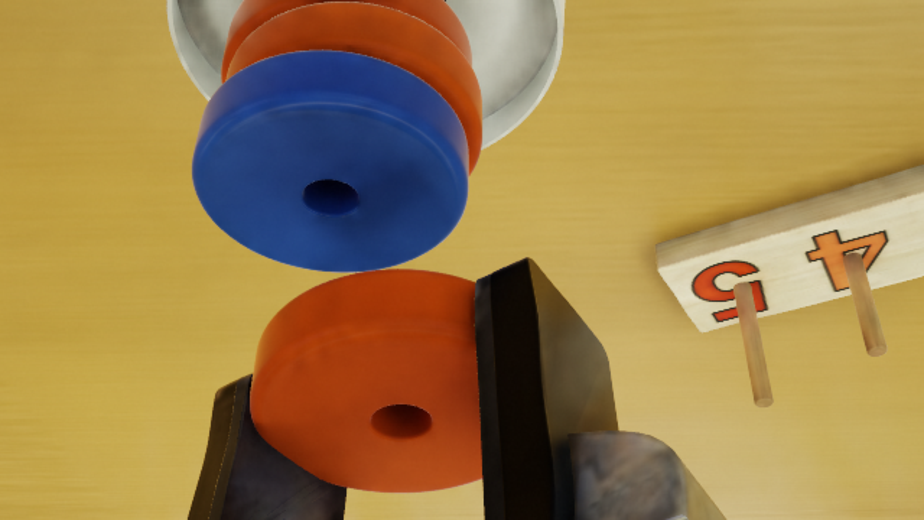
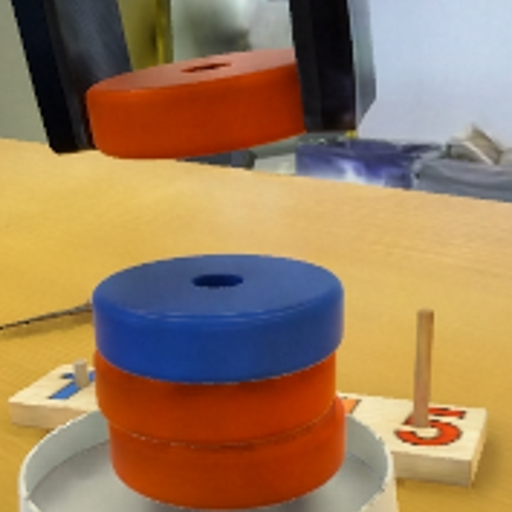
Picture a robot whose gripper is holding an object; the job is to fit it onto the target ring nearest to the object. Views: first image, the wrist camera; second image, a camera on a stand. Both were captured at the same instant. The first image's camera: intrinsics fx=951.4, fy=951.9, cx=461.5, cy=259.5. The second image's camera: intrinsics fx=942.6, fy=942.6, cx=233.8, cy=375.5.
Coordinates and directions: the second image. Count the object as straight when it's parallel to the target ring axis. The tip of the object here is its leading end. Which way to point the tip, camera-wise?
Toward the camera.

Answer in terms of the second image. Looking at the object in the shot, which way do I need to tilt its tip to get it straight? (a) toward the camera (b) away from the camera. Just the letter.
a

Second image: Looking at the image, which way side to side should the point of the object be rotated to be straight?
Left

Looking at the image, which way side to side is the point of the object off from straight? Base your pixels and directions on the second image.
Right

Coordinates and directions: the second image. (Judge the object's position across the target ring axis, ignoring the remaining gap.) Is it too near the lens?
No

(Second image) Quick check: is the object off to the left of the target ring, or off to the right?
It's off to the right.
